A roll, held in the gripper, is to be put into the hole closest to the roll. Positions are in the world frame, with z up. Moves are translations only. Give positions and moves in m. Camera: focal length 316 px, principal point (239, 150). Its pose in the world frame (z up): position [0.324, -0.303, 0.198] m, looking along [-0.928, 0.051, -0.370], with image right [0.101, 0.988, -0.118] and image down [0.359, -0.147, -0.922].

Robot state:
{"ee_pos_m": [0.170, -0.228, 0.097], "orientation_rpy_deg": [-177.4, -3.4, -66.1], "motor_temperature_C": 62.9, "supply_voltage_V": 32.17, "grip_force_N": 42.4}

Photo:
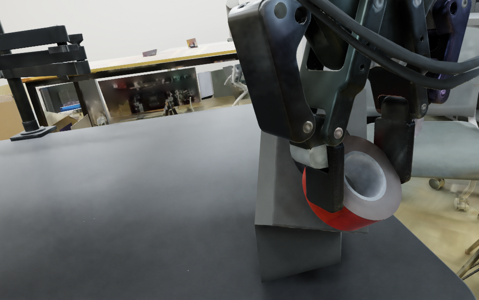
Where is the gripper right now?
[0.170, -0.228, 0.097]
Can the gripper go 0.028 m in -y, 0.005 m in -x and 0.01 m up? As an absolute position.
[0.165, -0.256, 0.107]
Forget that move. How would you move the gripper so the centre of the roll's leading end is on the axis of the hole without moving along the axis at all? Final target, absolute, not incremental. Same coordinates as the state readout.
[0.151, -0.217, 0.122]
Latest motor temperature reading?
62.9 C
